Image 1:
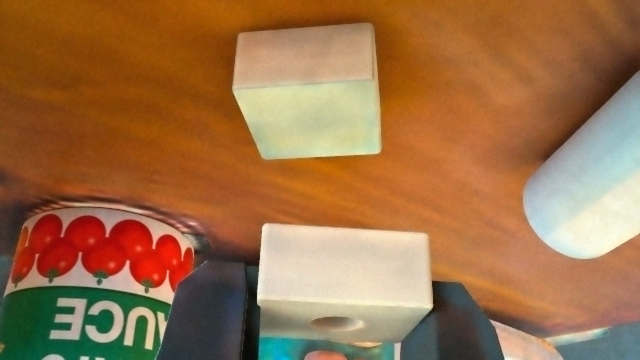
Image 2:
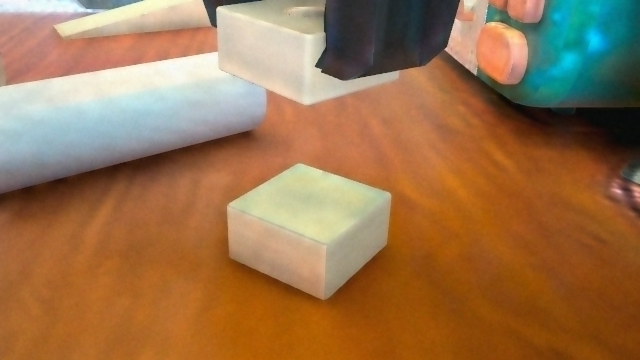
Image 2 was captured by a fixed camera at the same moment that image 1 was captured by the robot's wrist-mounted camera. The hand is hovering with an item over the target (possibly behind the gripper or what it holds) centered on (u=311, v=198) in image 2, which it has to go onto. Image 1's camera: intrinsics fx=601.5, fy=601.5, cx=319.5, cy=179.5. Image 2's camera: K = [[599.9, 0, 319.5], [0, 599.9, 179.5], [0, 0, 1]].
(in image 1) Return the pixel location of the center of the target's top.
(312, 125)
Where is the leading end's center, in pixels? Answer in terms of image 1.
(338, 254)
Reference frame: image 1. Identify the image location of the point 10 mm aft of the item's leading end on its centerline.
(337, 301)
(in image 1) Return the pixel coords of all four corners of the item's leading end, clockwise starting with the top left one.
(262, 221), (430, 231), (398, 280), (262, 272)
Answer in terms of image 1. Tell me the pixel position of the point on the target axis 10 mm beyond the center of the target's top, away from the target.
(311, 164)
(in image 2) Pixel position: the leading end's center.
(308, 74)
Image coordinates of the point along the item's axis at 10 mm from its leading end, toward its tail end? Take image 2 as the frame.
(309, 31)
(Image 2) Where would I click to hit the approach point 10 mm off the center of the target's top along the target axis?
(312, 161)
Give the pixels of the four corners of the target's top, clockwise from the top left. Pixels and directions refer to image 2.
(223, 204), (298, 161), (394, 192), (327, 245)
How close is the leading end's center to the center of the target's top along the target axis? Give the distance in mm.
28.7 mm
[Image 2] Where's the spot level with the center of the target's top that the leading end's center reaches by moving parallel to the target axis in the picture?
(305, 184)
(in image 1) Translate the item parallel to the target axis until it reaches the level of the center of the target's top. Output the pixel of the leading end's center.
(338, 135)
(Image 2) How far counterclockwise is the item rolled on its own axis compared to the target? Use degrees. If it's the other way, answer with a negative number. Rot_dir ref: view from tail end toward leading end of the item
-12
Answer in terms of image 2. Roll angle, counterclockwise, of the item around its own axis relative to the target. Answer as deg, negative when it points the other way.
-12
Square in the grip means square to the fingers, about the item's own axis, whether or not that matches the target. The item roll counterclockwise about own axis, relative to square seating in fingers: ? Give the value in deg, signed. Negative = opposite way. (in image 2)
3
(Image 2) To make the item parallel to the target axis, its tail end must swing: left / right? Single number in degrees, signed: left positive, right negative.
0
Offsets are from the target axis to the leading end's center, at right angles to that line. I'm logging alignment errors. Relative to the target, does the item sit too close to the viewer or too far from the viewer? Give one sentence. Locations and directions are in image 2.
It sits too far from the viewer.
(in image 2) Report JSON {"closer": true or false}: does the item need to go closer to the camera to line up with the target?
{"closer": true}
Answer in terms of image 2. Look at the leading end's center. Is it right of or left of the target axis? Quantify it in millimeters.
left, 1.5 mm
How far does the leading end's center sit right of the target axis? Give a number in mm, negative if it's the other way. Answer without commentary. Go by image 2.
-1.5
